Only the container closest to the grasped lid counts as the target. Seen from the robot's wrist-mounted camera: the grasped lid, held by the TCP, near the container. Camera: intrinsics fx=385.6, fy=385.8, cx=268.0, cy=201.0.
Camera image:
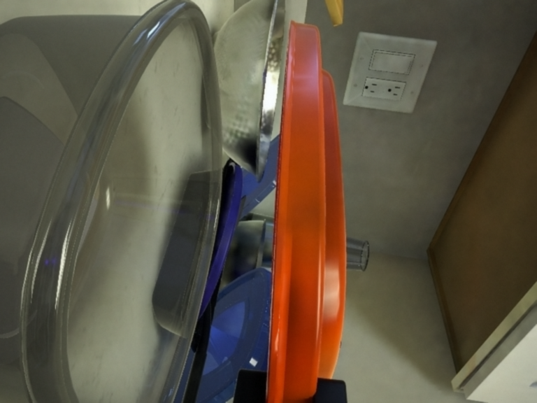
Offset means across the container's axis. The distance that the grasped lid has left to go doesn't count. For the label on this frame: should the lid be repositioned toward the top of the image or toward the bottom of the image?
Bottom
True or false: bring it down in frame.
True
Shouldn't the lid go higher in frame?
No
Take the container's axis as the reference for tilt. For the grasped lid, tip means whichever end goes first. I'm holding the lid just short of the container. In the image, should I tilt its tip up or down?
Up
